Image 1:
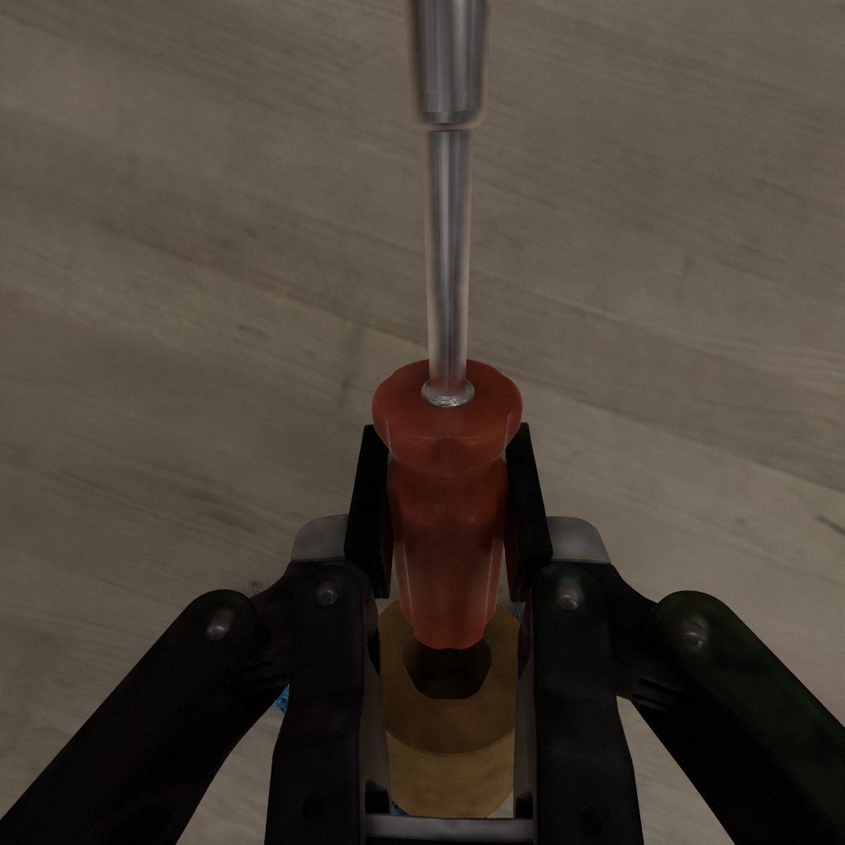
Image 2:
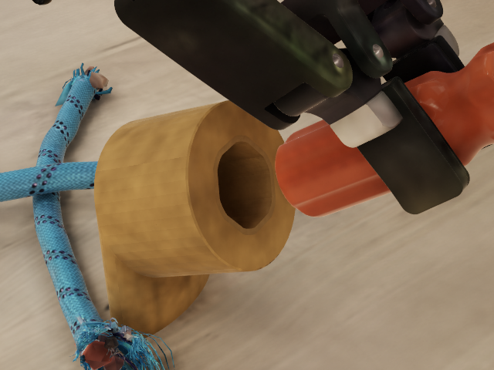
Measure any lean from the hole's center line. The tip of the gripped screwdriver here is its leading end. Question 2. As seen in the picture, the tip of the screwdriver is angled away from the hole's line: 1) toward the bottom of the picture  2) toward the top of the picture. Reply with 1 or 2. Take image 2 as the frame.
1
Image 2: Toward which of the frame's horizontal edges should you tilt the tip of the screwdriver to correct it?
Toward the top edge
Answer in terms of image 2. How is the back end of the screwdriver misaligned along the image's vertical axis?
Tilted up
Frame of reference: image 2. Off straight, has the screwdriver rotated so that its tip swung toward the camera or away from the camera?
Away from the camera
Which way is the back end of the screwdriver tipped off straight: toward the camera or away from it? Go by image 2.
The back end is tipped toward the camera.
